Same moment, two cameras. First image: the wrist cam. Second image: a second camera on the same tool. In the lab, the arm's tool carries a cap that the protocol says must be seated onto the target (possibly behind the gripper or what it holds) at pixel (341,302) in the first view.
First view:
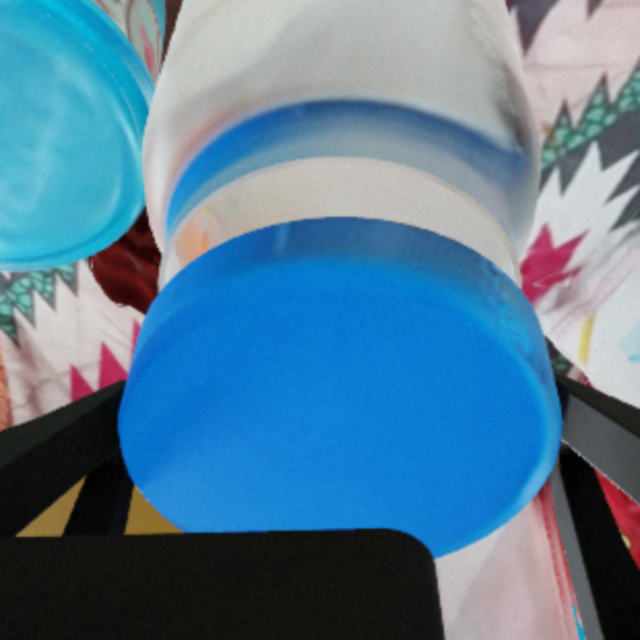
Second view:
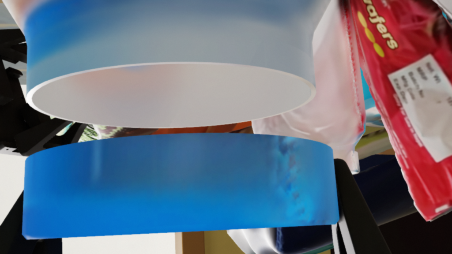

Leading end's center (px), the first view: (343, 377)
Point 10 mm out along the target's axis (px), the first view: (340, 339)
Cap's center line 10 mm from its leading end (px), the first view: (342, 418)
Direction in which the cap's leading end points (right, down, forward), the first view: [-0.03, -0.62, 0.79]
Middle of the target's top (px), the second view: (176, 104)
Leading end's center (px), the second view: (183, 162)
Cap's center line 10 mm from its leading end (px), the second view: (184, 200)
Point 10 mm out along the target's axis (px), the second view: (177, 142)
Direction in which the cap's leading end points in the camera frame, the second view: [-0.05, -0.98, 0.21]
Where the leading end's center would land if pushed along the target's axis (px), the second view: (181, 108)
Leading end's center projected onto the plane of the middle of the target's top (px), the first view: (344, 321)
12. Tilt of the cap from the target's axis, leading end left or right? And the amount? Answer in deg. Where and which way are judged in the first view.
0 deg
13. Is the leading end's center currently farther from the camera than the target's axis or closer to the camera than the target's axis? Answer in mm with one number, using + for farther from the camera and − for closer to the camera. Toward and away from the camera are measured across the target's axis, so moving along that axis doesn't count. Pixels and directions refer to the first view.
5.6
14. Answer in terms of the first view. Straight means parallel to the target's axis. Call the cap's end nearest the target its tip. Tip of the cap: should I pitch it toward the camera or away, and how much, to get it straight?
Toward, 2°
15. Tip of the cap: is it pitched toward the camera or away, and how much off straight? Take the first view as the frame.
Away, 2°
